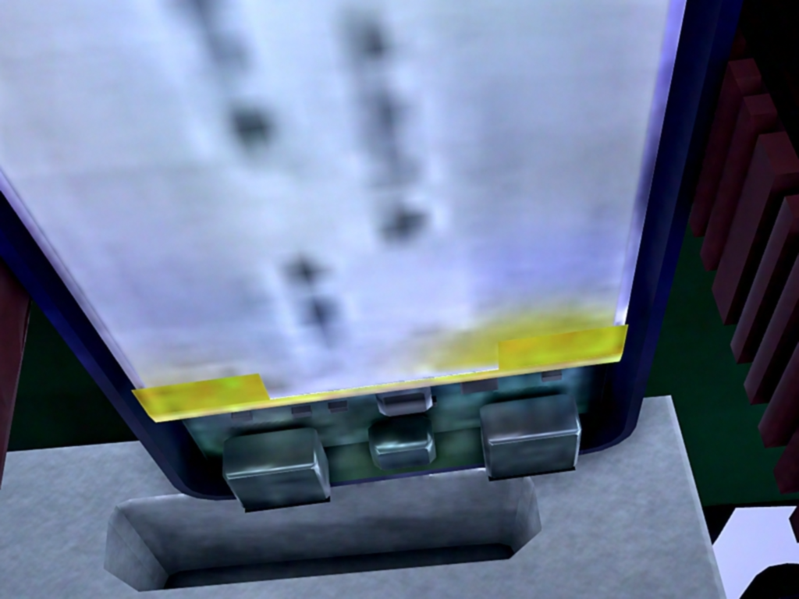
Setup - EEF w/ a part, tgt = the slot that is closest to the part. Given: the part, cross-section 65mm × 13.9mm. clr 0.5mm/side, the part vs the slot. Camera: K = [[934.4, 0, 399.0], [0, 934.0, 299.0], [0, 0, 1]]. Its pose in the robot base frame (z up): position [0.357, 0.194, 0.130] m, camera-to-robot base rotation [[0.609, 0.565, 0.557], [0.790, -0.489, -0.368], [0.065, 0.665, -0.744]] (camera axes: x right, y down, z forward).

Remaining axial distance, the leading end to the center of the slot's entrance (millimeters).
9.7 mm
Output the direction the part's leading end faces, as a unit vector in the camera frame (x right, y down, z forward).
[0.10, 0.56, 0.82]
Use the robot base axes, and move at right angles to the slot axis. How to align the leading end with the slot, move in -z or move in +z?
+z
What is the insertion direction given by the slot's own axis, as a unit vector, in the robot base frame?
[0.80, -0.56, -0.24]
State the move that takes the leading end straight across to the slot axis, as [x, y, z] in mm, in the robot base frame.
[-6.4, -11.8, 6.1]
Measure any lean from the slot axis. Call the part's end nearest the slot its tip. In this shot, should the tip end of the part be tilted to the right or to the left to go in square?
It should be tilted to the left.
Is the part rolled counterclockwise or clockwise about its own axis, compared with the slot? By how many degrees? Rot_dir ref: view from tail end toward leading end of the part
counterclockwise, 1°
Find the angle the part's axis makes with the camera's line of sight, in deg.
25°
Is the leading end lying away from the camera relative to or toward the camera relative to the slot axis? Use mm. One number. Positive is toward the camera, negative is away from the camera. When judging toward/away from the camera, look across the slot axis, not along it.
-5.0
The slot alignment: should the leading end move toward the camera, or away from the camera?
toward
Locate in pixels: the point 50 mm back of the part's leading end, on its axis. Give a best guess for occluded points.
[361, 251]
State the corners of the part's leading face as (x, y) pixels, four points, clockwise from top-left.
[210, 445], [594, 395], [612, 465], [209, 517]
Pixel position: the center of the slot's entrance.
[322, 527]
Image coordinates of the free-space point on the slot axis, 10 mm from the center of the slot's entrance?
[316, 501]
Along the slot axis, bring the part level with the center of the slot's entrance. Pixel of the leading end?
[407, 481]
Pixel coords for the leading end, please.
[405, 455]
